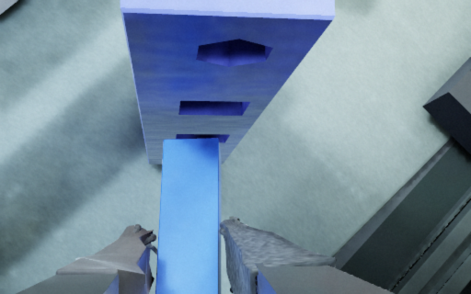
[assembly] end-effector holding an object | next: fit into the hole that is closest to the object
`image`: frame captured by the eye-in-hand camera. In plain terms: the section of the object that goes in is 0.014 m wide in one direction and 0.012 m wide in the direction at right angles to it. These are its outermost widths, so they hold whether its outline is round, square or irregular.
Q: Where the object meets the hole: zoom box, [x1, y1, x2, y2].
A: [90, 44, 340, 294]
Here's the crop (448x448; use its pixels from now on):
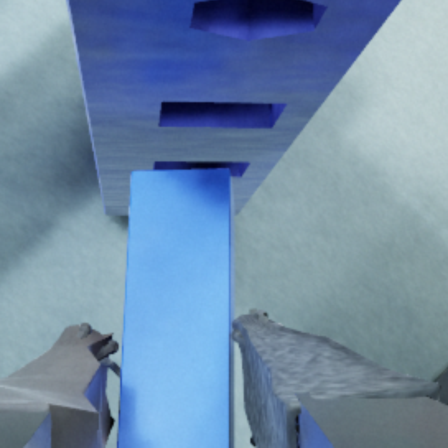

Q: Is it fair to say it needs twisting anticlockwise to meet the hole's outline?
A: No
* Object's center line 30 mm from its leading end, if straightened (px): (185, 397)

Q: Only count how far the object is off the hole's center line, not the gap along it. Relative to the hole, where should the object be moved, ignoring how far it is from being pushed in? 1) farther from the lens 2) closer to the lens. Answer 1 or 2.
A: 2
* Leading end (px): (184, 187)
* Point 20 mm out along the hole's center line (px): (221, 253)

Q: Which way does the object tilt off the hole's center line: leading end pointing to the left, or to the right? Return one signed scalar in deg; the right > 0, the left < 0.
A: 1

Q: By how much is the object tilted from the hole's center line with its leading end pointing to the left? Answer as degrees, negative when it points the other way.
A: -1
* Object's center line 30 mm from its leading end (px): (179, 390)
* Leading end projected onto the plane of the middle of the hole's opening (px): (184, 120)
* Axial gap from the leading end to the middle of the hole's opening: 10.1 mm

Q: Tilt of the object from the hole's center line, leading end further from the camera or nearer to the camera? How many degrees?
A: Further, 17°

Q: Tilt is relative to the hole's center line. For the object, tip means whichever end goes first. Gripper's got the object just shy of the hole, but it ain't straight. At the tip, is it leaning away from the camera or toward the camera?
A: Away
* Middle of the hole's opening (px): (220, 115)
